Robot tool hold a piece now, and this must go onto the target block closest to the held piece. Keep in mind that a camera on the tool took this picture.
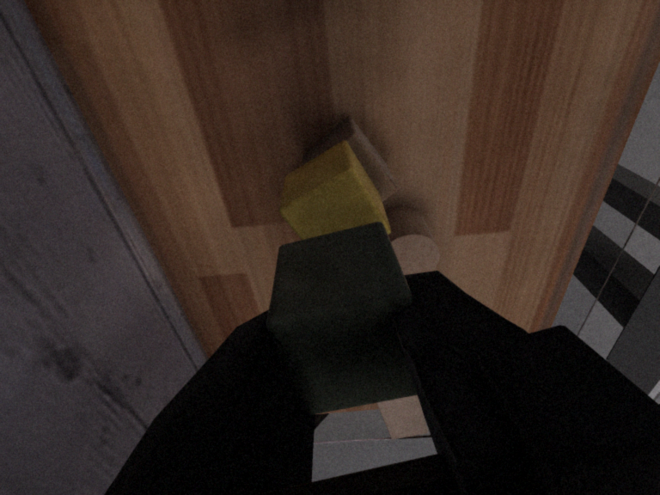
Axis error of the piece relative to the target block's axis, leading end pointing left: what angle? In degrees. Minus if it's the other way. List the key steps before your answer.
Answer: Leading end at (341,278)
20 mm back along its center line: (347,332)
If it were straight, that would be at (346,338)
The difference has a component of 1.3 px right
At about 4.68 px/mm, that's 1.3 / 4.68 = 0.3 mm
Its back end leans asin(0.3 / 20) = 1° that way, so its leading end points left
So: 1

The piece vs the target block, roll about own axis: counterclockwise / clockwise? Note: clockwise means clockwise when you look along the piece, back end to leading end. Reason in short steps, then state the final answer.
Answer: Across its leading end, its midline runs from (292,288) to (391,267)
Matched to the target block, that would run from (299,300) to (386,254)
So it's rolled about 19° clockwise
So: clockwise

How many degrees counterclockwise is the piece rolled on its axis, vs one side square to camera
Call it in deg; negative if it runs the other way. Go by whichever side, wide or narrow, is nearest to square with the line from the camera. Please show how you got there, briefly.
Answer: Across its leading end, its midline runs from (292,288) to (391,267)
Square to the camera, that would run from (291,283) to (392,272)
So it's rolled about 7° counterclockwise
So: 7

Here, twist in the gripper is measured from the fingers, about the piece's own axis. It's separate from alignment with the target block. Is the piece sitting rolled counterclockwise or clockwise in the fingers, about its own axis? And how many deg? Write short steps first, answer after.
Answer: Across its leading end, its midline runs from (292,288) to (391,267)
Square in the fingers, that would run from (294,292) to (390,263)
So it's rolled about 6° clockwise
So: 6° clockwise

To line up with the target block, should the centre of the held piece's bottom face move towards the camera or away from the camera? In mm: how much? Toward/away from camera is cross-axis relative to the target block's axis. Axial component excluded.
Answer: 0.1 mm towards

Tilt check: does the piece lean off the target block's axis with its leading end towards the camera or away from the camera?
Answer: away

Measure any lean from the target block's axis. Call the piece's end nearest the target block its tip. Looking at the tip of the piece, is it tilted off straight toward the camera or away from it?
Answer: Away
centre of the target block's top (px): (336,223)
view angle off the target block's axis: 31°
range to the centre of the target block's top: 11.3 cm
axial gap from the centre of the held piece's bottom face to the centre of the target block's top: 28.0 mm
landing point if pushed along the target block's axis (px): (336,223)
